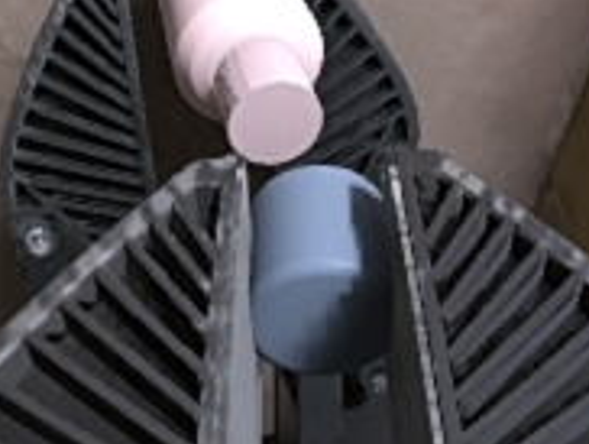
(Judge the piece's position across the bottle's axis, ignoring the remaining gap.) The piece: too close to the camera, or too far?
Too far
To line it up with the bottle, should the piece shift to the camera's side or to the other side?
the camera's side
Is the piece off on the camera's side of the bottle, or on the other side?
the other side
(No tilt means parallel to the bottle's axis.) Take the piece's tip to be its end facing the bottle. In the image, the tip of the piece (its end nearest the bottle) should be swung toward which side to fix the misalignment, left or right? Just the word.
left
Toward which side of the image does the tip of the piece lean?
Right
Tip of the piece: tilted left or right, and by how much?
Right by 12°
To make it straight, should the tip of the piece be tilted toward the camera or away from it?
The tip should be tilted 5° toward the camera.
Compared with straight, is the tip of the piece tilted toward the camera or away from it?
The tip is tilted 5° away from the camera.
